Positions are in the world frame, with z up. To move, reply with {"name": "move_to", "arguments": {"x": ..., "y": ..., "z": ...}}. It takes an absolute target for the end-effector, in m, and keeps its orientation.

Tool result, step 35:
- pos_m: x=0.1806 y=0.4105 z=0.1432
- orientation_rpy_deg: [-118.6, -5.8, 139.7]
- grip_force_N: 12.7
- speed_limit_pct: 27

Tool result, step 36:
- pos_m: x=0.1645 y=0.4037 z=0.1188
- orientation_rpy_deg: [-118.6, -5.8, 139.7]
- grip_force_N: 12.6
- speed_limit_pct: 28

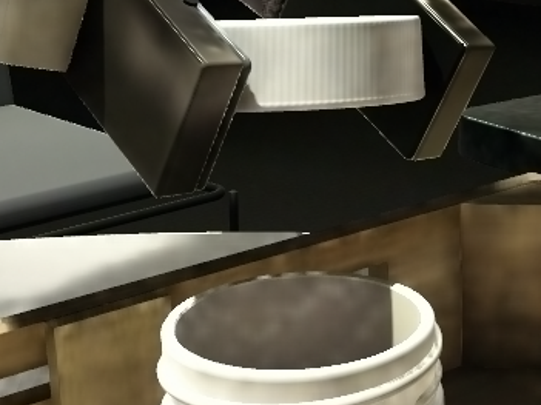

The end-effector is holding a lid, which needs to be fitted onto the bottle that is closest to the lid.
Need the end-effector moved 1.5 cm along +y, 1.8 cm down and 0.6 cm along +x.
{"name": "move_to", "arguments": {"x": 0.1705, "y": 0.4187, "z": 0.1008}}
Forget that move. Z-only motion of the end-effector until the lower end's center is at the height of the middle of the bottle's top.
{"name": "move_to", "arguments": {"x": 0.1645, "y": 0.4037, "z": 0.0966}}
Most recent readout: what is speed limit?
28%
